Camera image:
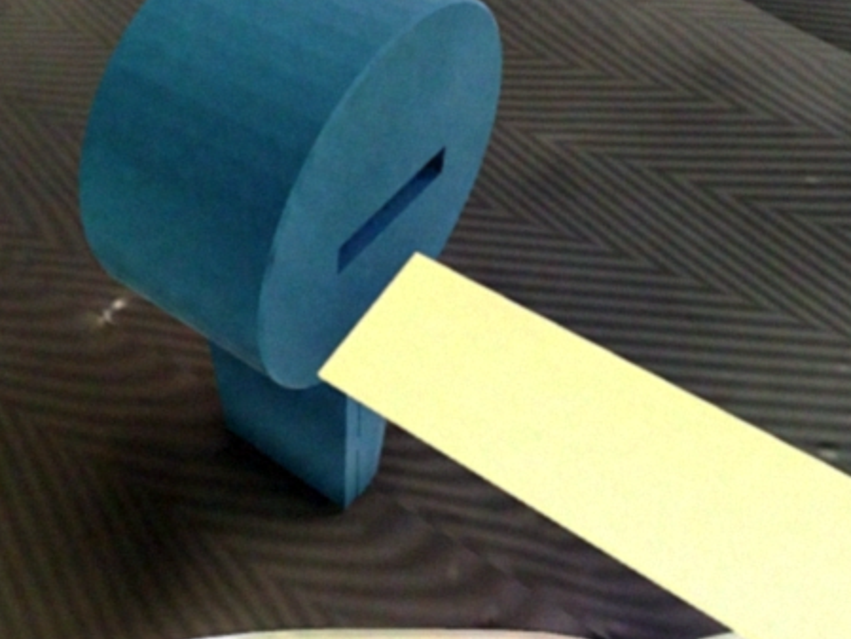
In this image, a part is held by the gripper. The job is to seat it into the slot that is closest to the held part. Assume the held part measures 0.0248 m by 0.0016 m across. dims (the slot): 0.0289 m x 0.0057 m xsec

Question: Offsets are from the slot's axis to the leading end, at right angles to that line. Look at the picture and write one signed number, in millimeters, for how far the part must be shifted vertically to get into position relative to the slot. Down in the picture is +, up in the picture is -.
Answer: -15.1 mm
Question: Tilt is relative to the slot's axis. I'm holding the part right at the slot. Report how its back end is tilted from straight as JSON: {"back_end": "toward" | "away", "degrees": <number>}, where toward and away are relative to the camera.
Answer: {"back_end": "away", "degrees": 3}
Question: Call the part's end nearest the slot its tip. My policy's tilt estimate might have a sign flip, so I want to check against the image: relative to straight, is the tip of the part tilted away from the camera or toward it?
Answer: The tip is tilted toward the camera.
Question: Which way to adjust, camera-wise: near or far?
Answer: Far.
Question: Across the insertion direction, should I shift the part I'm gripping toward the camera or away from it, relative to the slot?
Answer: I should shift it away from the camera.
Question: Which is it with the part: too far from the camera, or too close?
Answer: Too close to the camera, 9.7 mm.
